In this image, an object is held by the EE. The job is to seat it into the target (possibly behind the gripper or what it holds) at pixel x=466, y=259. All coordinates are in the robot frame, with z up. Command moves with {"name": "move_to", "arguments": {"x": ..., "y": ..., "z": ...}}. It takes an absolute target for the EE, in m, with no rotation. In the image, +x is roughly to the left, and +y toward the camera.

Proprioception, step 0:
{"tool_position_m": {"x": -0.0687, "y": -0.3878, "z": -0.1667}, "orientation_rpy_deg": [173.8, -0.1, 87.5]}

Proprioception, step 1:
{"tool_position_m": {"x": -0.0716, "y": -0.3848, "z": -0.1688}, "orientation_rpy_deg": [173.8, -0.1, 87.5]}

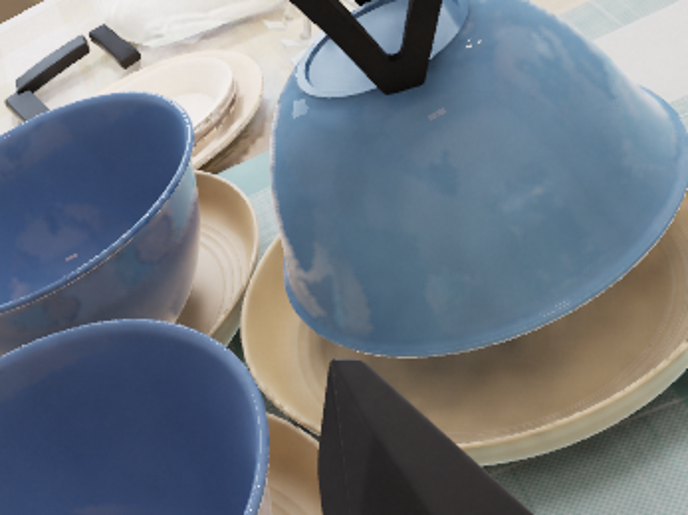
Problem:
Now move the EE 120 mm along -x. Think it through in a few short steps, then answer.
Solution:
Now at {"x": -0.0716, "y": -0.3848, "z": -0.1688}
Move by {"x": -0.1200, "y": 0.0000, "z": 0.0000}
x: -0.0716 - 0.1200 = -0.1916
y: -0.3848 + 0.0000 = -0.3848
z: -0.1688 + 0.0000 = -0.1688
So: {"name": "move_to", "arguments": {"x": -0.1916, "y": -0.3848, "z": -0.1688}}
